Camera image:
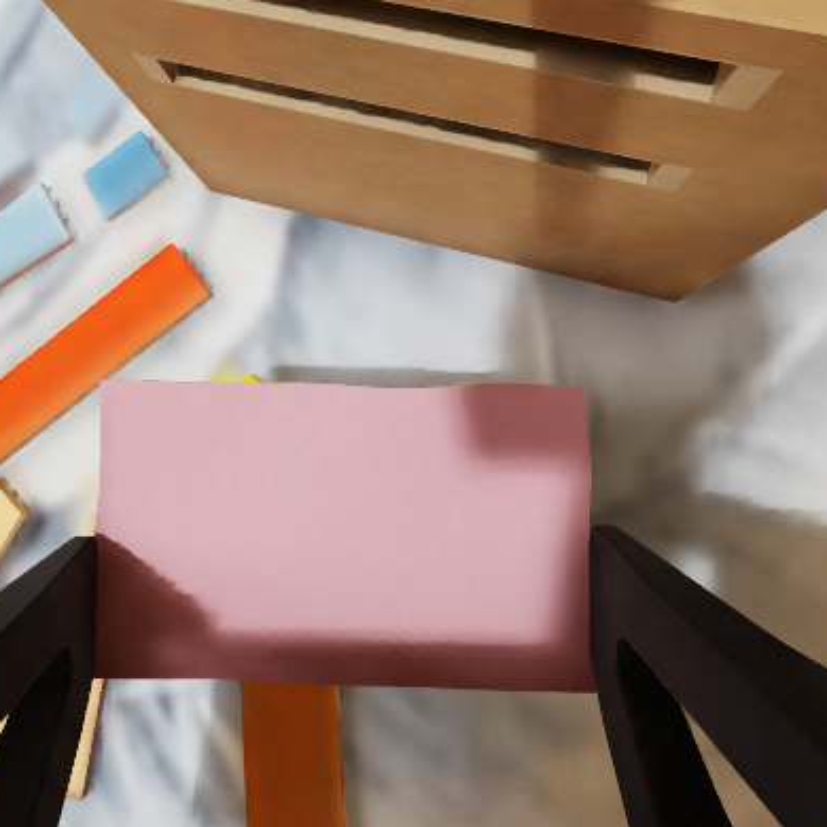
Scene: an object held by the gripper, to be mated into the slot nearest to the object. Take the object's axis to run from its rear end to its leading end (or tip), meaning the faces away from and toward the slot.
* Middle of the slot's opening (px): (393, 120)
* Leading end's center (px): (338, 380)
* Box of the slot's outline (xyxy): [155, 58, 661, 184]
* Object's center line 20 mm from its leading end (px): (338, 521)
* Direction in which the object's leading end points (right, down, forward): [0.00, -1.00, 0.03]
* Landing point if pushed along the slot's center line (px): (412, 124)

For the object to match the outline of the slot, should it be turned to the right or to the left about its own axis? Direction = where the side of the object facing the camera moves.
Left

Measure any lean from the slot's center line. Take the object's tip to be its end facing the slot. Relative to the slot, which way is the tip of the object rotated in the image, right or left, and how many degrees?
Left, 15.9 degrees

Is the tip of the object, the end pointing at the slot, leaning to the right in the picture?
No

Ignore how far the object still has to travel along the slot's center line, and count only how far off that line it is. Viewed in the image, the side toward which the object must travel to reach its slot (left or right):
Left

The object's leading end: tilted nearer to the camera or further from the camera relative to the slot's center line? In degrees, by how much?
4.0 deg nearer

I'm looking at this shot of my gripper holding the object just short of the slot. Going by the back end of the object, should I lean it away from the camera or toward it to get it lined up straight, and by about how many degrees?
Toward the camera, 4.0°
